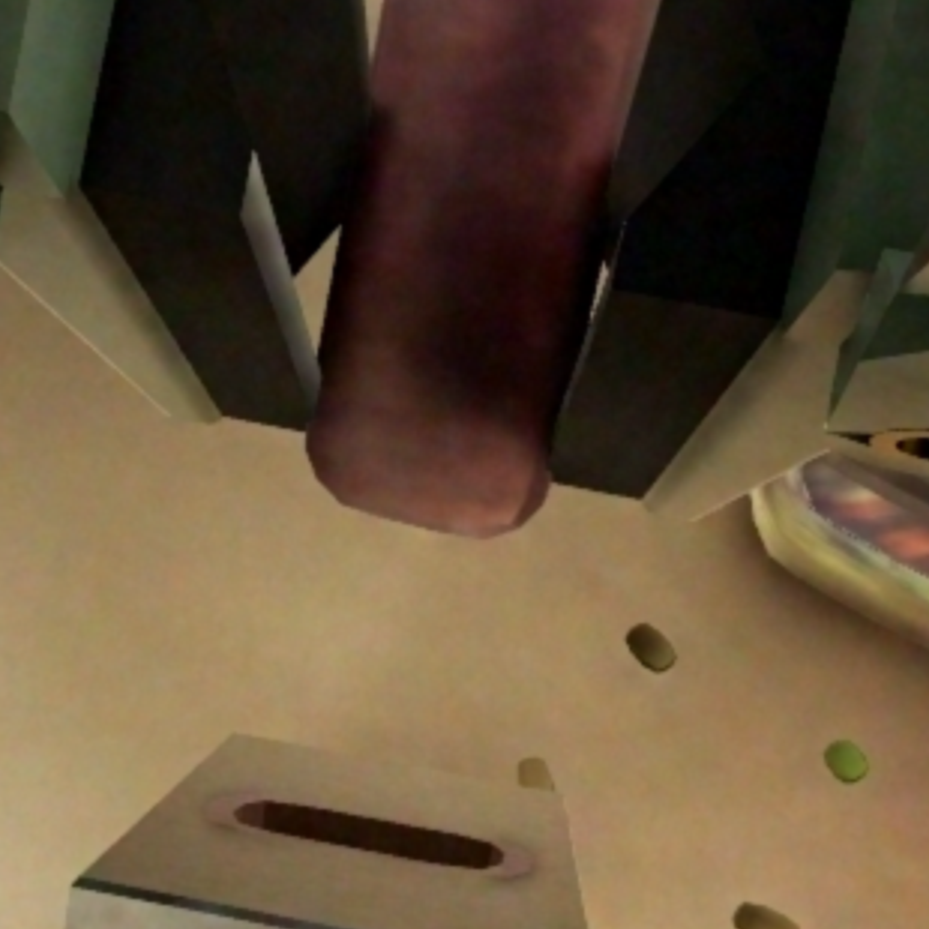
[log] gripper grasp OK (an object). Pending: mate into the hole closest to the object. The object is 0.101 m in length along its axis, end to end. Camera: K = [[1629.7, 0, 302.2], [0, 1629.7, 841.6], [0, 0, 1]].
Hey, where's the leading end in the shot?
[421, 528]

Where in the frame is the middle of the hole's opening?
[369, 833]

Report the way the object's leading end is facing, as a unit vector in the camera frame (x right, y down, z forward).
[-0.18, 0.95, 0.24]

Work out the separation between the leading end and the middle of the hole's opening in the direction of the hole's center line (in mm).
24.0 mm

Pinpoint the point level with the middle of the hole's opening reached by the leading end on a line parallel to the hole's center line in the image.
[364, 840]

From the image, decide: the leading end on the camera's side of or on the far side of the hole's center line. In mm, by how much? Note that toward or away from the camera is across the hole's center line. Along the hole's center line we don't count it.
Camera's side, 2.6 mm

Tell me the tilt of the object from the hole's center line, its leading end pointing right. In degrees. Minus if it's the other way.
-1
